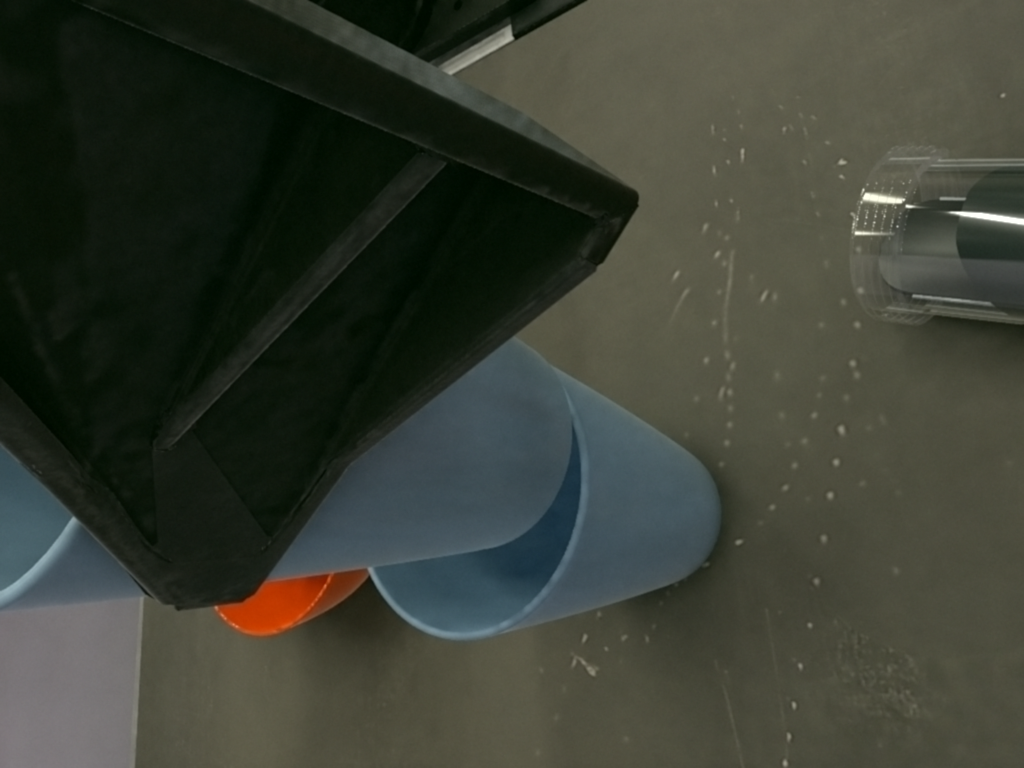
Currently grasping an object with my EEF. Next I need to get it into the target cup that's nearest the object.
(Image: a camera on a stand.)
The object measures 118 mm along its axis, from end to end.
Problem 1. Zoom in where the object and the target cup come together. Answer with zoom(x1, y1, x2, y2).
zoom(250, 120, 880, 750)
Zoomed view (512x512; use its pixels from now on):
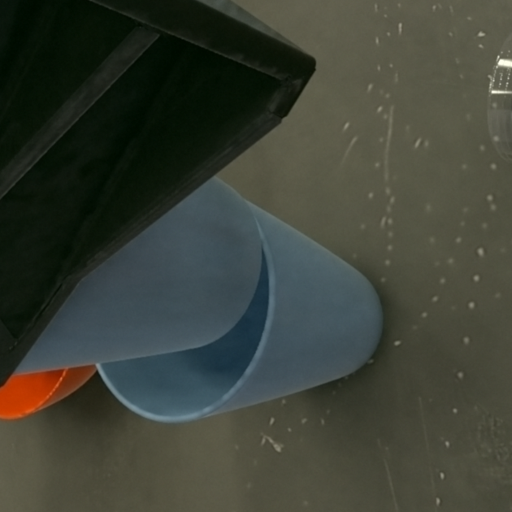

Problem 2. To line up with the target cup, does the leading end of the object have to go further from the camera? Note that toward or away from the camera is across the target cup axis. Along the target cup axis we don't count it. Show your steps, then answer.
Leading end at (188, 261), target cup at (169, 295)
Gap along the axis ≈ 15.3 mm
Pushed straight in, it lands at (216, 267)
Its miss has a component of 41.1 px nearer to the camera
Scale that way ≈ 2.26 px/mm
Offset = 41.1 / 2.26 = 18.2 mm
Answer: Yes

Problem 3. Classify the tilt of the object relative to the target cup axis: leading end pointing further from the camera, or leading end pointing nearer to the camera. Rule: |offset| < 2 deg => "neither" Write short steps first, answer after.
Leading end at (188, 261)
20 mm back along its center line: (148, 252)
If it were straight, that would be at (147, 252)
The difference has a component of 1.2 px nearer to the camera
At about 2.49 px/mm, that's 1.2 / 2.49 = 0.5 mm
Its rear end leans asin(0.5 / 20) = 1° that way, so its leading end points further from the camera
Answer: neither

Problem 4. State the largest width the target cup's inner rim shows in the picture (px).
232

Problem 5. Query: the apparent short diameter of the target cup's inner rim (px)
177

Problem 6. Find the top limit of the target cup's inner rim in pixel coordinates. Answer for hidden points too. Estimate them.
(190, 183)

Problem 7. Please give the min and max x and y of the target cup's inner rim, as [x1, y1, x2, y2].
[88, 184, 267, 414]

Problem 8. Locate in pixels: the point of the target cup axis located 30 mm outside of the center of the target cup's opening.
(109, 287)

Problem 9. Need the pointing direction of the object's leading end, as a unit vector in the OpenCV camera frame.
[0.57, 0.19, 0.80]
